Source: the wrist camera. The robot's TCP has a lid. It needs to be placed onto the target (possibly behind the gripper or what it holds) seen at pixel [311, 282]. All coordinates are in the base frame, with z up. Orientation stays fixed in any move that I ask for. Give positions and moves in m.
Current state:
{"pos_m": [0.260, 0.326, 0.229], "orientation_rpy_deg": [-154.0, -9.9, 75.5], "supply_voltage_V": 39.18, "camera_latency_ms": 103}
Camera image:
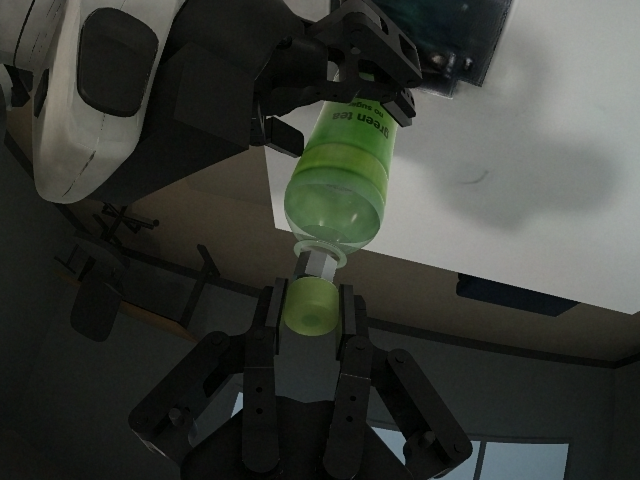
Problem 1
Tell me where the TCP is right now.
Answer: [0.260, 0.326, 0.229]
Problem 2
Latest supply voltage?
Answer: 39.18 V
